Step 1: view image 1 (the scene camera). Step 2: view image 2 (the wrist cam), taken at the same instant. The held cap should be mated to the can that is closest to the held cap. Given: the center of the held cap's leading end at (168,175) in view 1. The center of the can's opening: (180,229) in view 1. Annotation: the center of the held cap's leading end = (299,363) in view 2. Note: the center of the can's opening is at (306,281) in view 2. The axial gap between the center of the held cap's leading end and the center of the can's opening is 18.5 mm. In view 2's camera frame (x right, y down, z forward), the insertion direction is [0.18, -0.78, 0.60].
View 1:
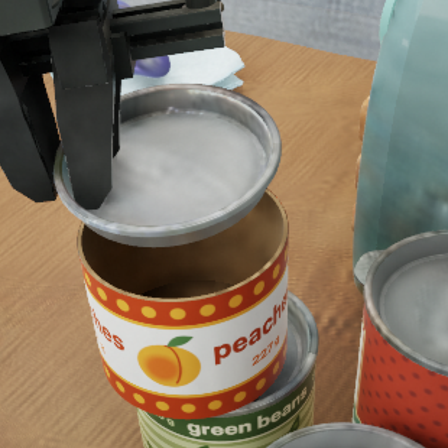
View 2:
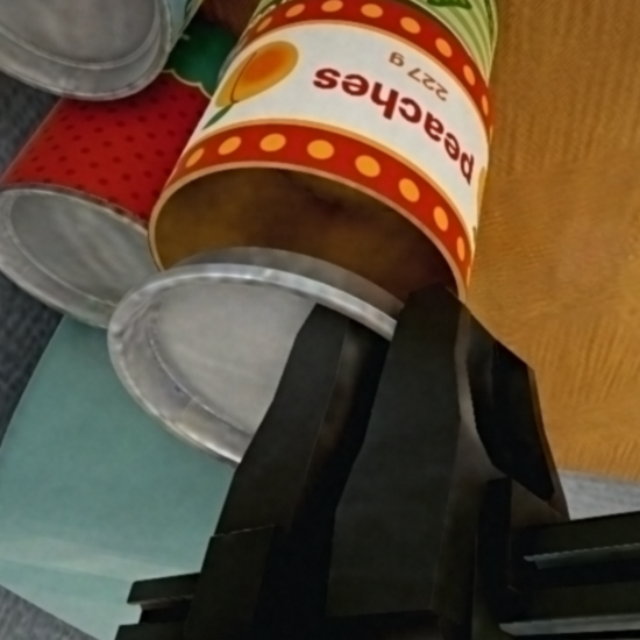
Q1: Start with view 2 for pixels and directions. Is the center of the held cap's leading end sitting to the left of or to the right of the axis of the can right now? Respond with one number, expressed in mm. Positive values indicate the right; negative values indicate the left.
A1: 4

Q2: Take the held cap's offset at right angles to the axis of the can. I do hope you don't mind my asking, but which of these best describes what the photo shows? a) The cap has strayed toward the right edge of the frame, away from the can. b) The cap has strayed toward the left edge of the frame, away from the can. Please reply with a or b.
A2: a

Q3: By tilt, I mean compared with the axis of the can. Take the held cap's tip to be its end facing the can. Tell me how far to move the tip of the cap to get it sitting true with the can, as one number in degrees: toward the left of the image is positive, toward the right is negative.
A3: 3°

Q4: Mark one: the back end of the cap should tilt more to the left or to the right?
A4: right

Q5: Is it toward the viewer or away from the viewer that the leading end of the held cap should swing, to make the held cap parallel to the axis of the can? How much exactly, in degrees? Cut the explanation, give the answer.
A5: toward, 5 degrees
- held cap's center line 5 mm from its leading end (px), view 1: (165,162)
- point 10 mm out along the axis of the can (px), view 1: (177,203)
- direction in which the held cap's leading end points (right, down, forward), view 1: [0.18, 0.65, 0.74]
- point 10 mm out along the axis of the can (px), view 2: (292,321)
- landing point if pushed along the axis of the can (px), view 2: (324,287)
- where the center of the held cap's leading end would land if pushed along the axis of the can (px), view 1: (173,223)
